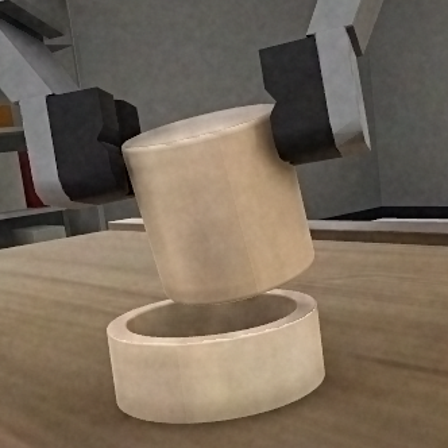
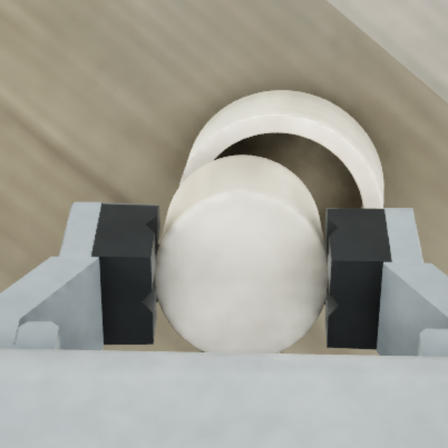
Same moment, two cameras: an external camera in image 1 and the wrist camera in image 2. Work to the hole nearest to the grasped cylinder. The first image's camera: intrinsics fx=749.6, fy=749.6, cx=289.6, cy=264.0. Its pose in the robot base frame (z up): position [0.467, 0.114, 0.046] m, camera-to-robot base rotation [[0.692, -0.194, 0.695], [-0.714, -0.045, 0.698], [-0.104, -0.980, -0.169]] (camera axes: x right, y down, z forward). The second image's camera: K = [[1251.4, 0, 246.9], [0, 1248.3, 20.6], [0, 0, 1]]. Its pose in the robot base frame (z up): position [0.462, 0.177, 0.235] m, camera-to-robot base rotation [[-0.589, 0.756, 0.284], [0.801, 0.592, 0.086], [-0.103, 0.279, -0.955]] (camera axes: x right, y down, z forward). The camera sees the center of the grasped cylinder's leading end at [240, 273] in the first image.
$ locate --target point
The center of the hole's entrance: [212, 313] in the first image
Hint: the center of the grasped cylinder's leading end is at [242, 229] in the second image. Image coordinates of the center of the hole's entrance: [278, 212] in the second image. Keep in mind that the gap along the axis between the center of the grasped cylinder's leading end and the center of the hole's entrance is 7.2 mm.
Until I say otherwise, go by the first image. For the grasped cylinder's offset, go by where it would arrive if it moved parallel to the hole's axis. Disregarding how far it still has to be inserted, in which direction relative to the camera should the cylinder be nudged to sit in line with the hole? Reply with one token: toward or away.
away

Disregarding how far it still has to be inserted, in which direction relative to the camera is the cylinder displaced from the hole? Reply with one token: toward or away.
toward

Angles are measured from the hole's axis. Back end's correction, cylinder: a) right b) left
a

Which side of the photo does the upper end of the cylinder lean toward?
The left.

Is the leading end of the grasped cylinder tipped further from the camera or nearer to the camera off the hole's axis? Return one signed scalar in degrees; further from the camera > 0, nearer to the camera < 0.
8.6
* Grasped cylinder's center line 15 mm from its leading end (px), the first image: [220, 198]
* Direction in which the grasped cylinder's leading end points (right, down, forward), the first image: [0.22, 0.92, 0.32]
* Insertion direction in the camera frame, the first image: [0.10, 0.98, 0.17]
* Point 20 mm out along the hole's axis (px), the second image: [269, 260]
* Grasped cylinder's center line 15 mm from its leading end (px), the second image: [242, 252]
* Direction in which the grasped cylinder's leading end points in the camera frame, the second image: [0.00, -0.11, 0.99]
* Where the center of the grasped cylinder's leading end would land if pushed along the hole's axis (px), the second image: [246, 213]
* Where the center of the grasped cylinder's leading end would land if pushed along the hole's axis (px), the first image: [244, 310]
